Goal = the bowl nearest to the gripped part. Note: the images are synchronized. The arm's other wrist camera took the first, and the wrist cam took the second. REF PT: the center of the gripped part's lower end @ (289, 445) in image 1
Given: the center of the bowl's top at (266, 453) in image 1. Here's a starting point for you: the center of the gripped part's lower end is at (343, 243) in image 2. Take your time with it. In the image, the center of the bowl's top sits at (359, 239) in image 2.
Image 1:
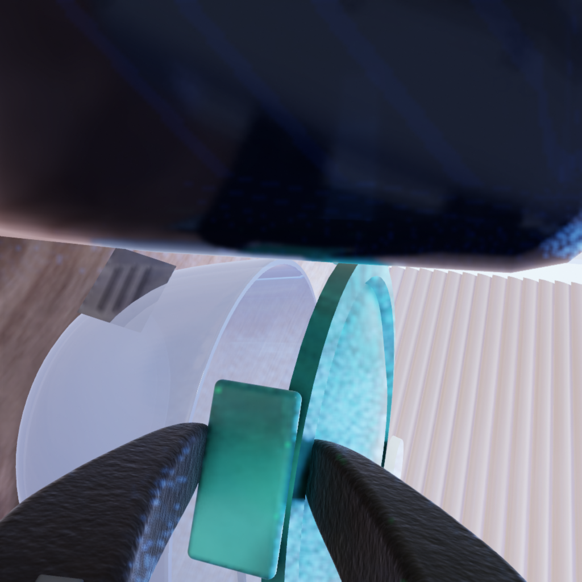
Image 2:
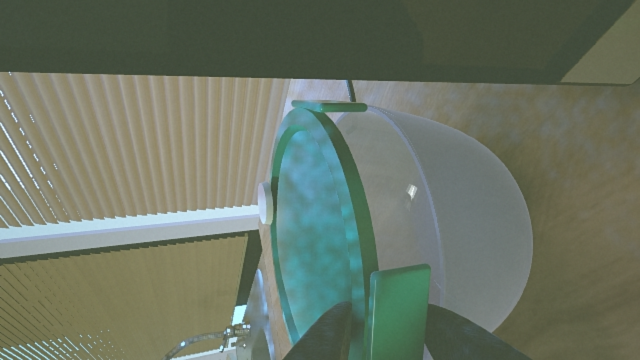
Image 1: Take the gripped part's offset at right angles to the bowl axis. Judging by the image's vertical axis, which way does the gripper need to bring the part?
Down
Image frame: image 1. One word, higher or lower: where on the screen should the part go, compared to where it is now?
lower
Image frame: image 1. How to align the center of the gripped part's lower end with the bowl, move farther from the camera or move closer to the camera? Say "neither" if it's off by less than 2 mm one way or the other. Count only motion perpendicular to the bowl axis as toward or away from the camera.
closer
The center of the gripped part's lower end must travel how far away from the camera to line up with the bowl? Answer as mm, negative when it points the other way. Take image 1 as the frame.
-5.6
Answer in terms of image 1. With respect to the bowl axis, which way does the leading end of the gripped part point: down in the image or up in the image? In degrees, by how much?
0 degrees
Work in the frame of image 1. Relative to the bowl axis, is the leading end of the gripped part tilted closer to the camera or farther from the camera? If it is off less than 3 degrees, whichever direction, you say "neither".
neither
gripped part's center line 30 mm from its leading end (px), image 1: (372, 461)
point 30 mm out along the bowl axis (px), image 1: (350, 470)
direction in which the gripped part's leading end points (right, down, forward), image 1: [-0.94, -0.11, 0.32]
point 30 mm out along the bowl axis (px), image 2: (304, 246)
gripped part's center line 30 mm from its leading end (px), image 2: (289, 250)
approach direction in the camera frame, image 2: [0.94, -0.06, 0.33]
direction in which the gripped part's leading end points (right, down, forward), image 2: [0.94, -0.07, 0.34]
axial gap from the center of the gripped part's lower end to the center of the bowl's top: 6.1 mm
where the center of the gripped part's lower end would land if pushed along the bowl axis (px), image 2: (354, 242)
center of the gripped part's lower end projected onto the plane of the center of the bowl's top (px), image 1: (274, 441)
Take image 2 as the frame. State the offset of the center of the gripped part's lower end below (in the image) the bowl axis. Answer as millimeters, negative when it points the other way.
0.8
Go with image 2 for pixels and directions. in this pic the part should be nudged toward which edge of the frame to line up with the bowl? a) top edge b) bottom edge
a
